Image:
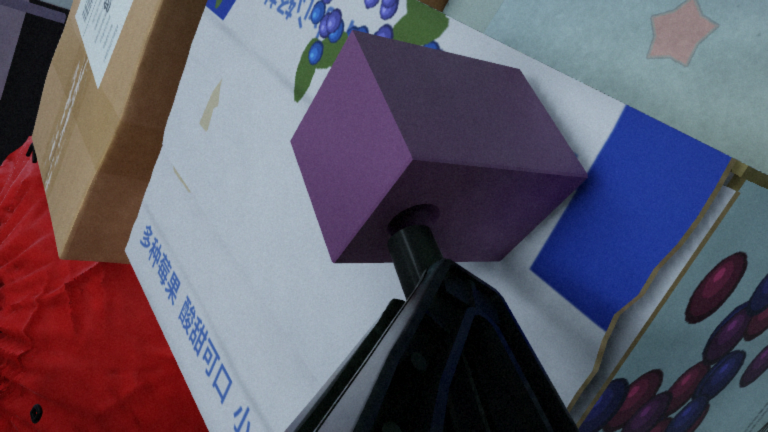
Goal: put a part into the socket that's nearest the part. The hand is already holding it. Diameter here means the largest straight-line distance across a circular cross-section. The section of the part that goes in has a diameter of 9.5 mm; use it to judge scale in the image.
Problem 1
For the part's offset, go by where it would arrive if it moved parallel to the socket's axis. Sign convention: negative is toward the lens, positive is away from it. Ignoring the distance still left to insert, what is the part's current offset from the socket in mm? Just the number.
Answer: -2

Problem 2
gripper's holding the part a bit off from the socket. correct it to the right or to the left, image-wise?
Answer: to the right

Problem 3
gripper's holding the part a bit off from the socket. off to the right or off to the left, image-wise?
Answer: to the left
